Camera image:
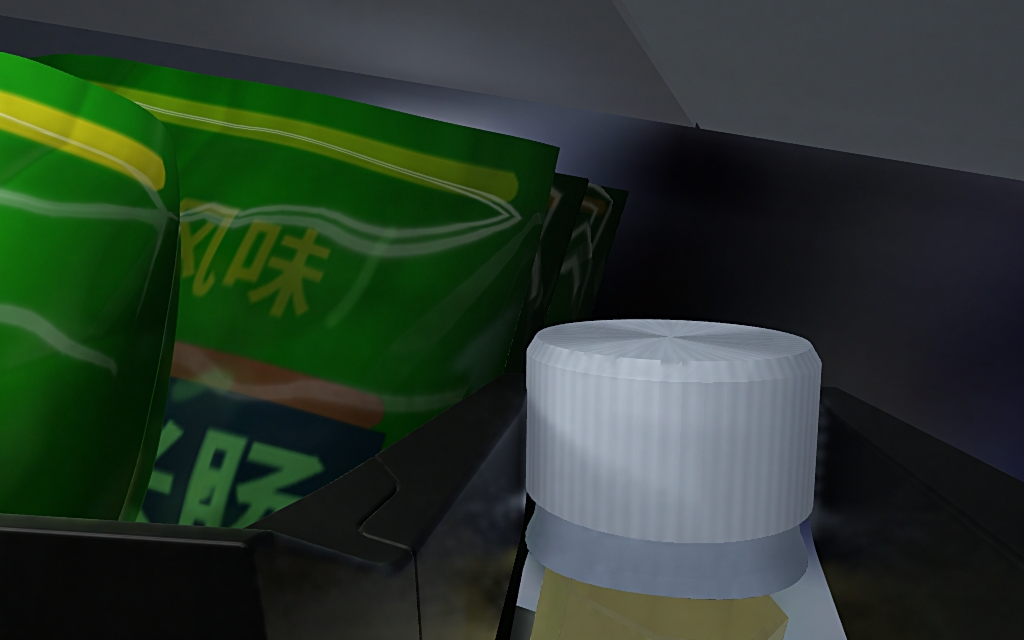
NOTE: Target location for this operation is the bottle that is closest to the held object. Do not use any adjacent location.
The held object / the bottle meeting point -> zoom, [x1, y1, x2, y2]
[490, 210, 920, 640]
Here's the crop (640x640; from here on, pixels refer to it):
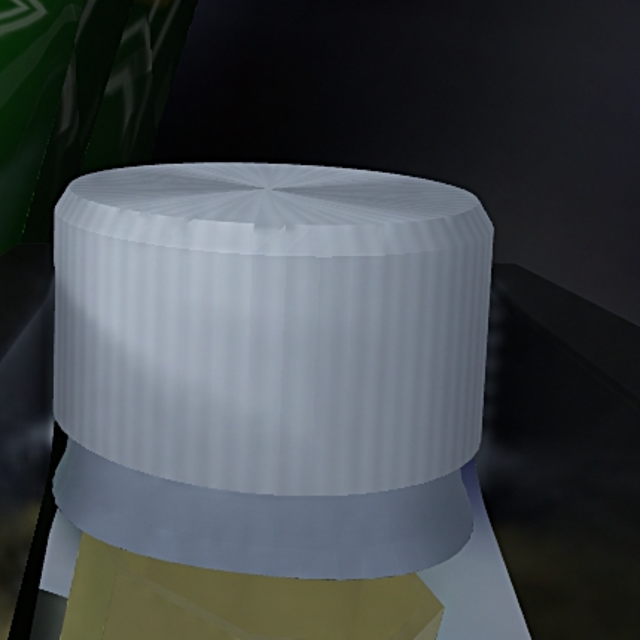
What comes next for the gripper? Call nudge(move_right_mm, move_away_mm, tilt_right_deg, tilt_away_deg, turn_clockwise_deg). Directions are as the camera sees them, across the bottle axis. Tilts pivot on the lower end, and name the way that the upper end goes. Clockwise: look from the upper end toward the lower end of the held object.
nudge(1.7, -2.3, 11, 1, 0)
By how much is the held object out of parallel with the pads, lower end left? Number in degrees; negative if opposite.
-1
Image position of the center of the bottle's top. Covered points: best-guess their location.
(260, 552)
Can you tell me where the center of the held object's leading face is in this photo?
(257, 480)
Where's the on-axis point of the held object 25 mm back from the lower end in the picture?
(266, 204)
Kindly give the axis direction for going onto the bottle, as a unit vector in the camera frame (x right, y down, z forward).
[-0.19, 0.97, 0.17]
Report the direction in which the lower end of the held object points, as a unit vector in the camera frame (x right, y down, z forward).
[-0.01, 0.99, 0.13]
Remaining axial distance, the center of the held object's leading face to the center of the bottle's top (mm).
5.4 mm
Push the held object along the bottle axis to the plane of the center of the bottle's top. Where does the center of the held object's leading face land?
(244, 535)
